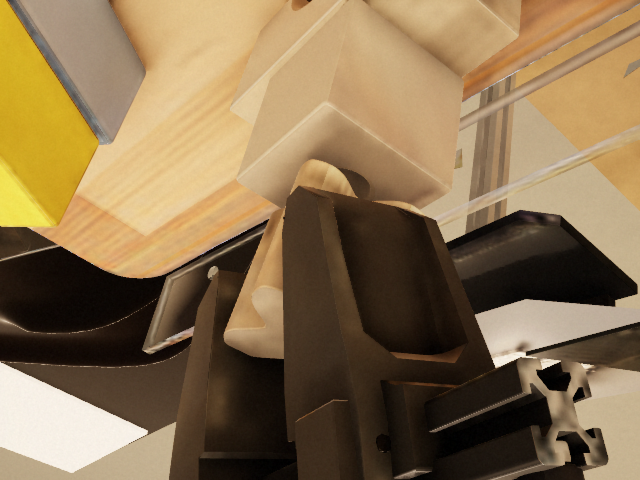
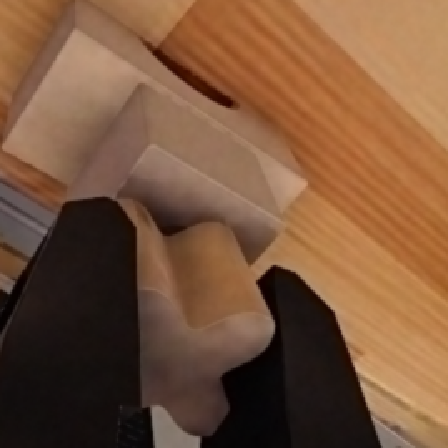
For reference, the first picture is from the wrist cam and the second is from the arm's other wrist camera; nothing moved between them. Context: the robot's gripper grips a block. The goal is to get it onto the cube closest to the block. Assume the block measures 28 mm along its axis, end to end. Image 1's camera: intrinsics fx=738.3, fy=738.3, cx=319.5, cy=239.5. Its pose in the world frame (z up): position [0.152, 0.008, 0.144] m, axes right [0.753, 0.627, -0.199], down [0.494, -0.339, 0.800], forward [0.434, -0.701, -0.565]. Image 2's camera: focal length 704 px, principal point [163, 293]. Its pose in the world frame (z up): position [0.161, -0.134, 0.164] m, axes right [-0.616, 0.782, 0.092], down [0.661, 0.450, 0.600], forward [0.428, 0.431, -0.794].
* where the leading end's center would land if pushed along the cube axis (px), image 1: [347, 203]

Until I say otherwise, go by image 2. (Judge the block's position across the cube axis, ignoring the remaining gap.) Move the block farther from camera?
No
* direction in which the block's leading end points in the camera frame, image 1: [0.25, -0.76, 0.60]
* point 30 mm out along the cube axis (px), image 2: [195, 359]
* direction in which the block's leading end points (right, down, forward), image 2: [-0.14, -0.55, 0.82]
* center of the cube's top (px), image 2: [174, 247]
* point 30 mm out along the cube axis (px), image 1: [305, 327]
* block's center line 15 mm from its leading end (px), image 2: [162, 318]
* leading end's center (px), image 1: [344, 219]

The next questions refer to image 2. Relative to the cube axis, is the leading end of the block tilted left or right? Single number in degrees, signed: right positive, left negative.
-3
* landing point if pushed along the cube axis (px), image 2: [149, 257]

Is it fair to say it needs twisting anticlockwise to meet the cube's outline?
No
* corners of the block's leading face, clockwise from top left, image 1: [309, 152], [432, 214], [373, 275], [264, 223]
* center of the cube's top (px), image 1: [339, 186]
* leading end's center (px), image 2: [151, 269]
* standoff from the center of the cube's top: 0.004 m

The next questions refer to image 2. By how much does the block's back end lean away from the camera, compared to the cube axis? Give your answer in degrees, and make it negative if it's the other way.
-3

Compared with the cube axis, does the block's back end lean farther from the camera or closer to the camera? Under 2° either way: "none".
closer

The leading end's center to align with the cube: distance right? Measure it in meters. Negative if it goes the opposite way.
0.005

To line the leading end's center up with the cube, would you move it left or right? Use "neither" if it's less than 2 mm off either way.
right
